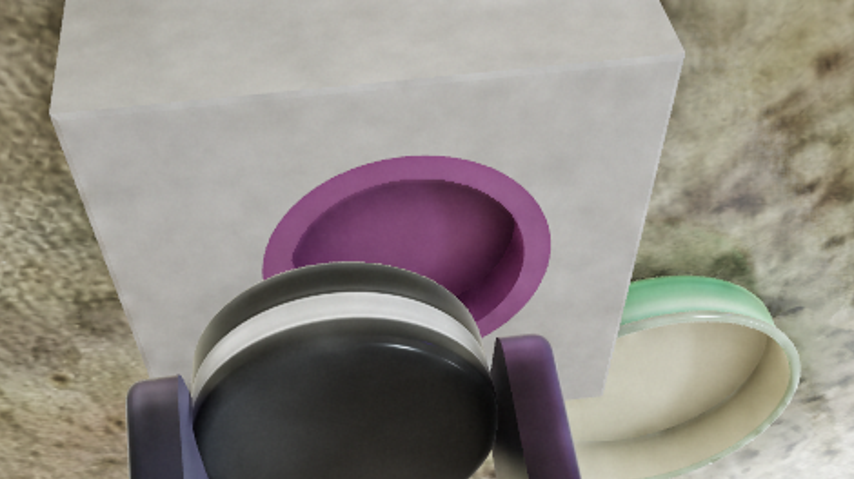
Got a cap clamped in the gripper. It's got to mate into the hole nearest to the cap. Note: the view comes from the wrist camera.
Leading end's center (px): (339,367)
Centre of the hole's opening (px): (408,270)
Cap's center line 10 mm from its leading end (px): (346,423)
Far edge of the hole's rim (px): (415,343)
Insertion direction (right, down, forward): [-0.12, -0.80, 0.59]
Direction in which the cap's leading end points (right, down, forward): [-0.13, -0.76, 0.64]
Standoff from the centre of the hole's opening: 35 mm
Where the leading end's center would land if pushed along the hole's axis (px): (320,196)
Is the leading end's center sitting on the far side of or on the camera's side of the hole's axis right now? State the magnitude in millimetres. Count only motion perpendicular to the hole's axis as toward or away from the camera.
Camera's side, 20 mm
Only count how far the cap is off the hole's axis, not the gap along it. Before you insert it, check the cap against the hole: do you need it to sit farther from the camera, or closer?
Farther
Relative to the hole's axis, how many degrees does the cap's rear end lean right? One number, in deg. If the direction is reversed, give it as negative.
1
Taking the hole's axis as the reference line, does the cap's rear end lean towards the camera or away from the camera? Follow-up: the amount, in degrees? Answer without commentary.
Towards, 4°
